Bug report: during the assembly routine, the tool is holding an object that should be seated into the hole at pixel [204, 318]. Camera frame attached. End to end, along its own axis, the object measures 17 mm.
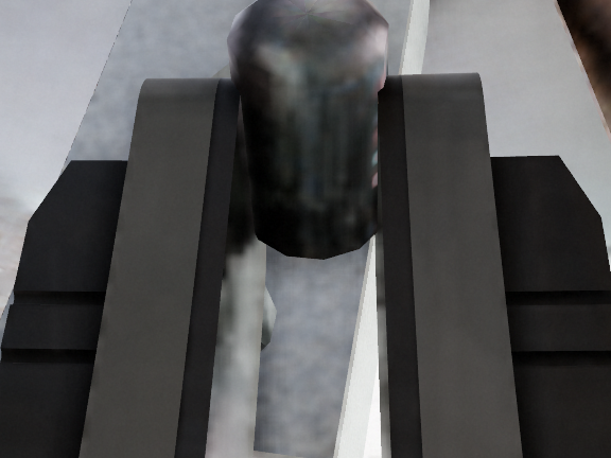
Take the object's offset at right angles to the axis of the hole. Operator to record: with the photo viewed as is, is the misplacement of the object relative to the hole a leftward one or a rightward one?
Rightward
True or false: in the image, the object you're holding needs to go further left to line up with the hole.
True
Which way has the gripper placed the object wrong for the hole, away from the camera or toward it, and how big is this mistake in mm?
Toward the camera, 3.6 mm.
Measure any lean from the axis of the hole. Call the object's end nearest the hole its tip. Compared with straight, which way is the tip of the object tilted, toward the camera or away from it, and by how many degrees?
Toward the camera, 4°
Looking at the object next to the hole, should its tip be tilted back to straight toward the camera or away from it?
Its tip should be tilted back away from the camera.
